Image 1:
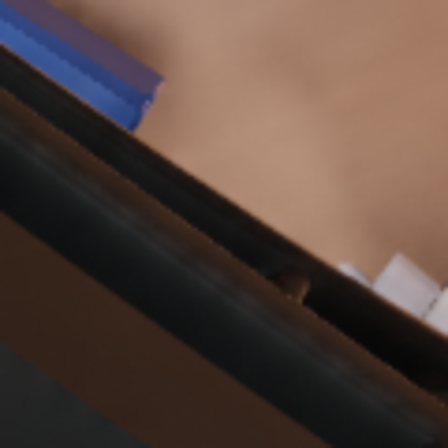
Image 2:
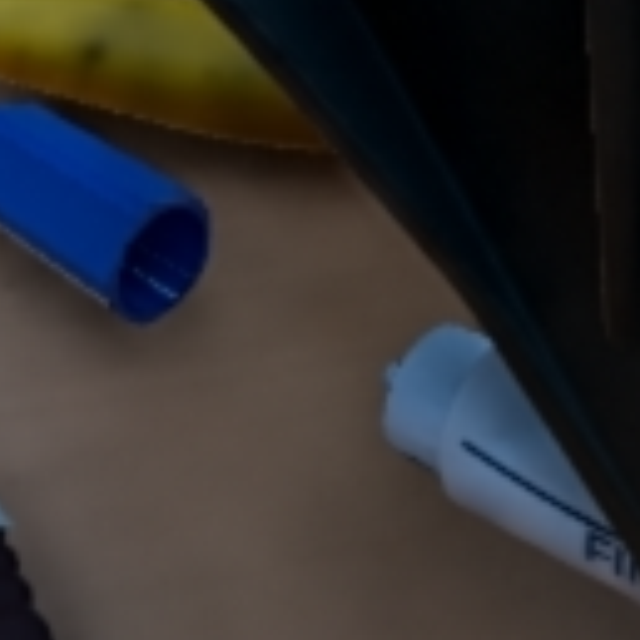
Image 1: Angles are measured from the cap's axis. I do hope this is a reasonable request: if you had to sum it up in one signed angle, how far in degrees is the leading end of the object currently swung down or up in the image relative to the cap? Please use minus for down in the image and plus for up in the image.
+6°
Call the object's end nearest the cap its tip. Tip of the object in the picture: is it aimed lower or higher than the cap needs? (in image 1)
higher
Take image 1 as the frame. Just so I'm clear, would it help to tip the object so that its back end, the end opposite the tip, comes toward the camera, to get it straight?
No
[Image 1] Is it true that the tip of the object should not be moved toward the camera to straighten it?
No
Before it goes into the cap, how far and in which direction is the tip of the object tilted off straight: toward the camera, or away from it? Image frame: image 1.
8° away from the camera
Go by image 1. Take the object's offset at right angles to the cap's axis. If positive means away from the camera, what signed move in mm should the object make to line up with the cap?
+3.2 mm
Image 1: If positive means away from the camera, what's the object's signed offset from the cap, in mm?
-3.2 mm
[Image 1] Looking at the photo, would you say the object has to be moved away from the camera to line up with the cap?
Yes
